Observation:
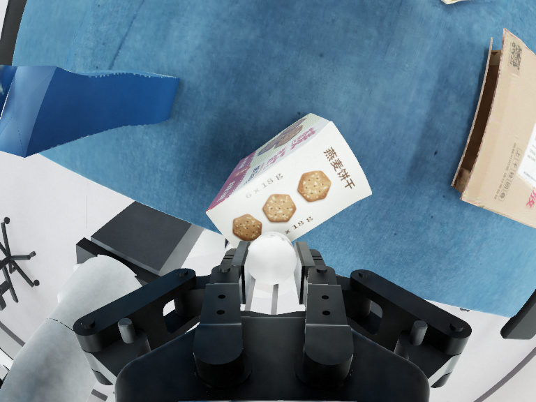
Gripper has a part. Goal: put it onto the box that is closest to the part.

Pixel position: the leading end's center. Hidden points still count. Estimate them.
(272, 251)
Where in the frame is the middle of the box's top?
(270, 215)
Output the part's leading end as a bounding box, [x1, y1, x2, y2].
[252, 231, 293, 271]
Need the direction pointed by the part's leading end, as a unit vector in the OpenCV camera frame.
[0.06, -0.05, 1.00]
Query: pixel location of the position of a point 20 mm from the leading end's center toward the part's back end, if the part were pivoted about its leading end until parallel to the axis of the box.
(270, 271)
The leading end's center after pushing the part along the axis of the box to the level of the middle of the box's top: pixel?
(273, 244)
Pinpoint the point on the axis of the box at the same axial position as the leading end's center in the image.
(269, 221)
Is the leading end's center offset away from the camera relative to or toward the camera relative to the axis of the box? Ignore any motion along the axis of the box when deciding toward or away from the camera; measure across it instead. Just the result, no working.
Away
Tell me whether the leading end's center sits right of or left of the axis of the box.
Right
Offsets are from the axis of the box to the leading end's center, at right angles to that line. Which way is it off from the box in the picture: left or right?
Right
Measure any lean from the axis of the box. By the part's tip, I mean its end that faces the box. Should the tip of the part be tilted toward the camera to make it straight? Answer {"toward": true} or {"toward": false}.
{"toward": true}
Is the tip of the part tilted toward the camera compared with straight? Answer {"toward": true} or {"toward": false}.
{"toward": false}
